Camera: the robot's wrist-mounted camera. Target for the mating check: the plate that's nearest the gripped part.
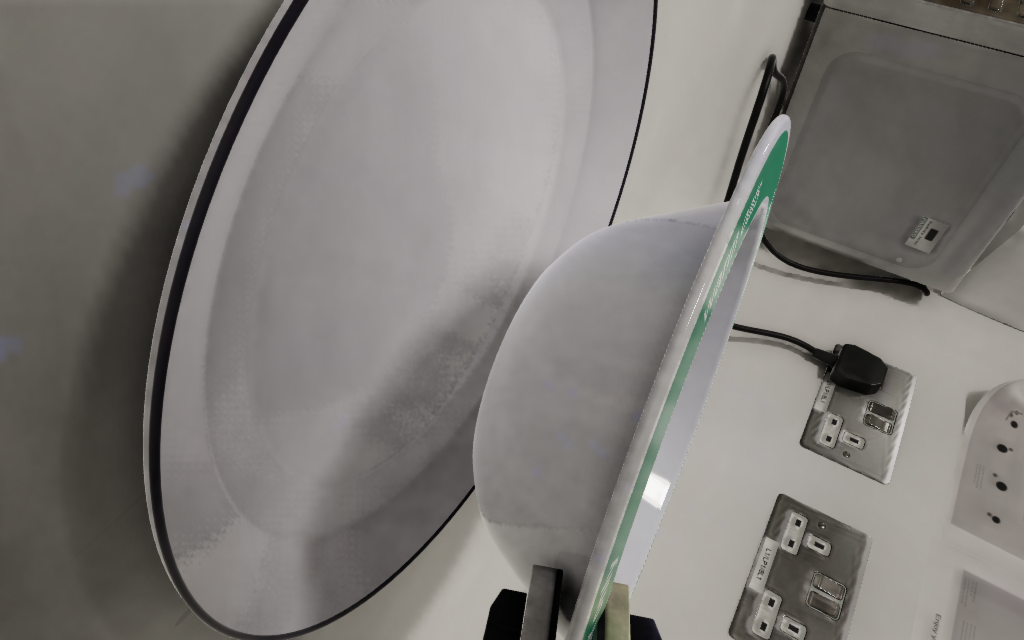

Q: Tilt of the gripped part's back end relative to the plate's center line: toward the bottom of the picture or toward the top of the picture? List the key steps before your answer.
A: Leading end at [533, 372]
30 mm back along its center line: [629, 409]
If it were straight, that would be at [626, 417]
The difference has a component of 8.3 px toward the top of the picture
At about 3.59 px/mm, that's 8.3 / 3.59 = 2.3 mm
Its back end leans asin(2.3 / 30) = 4° that way, so its leading end points toward the bottom of the picture
So: Up
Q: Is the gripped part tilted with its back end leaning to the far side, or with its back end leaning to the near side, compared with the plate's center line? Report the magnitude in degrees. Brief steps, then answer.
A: If it were straight, the gripped part would be seen about 75° from end-on
It's seen about 74° from end-on
Its back end leans 75 - 74 = 1° to the near side, so its leading end points to the far side
So: Near side, 1°
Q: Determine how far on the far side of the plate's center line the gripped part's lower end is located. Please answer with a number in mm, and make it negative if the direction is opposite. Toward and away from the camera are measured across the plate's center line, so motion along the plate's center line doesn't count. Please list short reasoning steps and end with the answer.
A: Leading end at [533, 372], plate at [494, 273]
Gap along the axis ≈ 12.1 mm
Pushed straight in, it lands at [497, 354]
Its miss has a component of 37.4 px to the far side
Scale that way ≈ 1.21 px/mm
Offset = 37.4 / 1.21 = 30.9 mm
So: +30.9
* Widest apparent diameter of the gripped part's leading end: 262 px
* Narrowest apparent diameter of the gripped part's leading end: 74 px
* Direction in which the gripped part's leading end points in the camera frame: [-0.89, -0.32, 0.33]
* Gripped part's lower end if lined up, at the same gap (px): [535, 292]
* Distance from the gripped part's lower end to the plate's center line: 36.7 mm
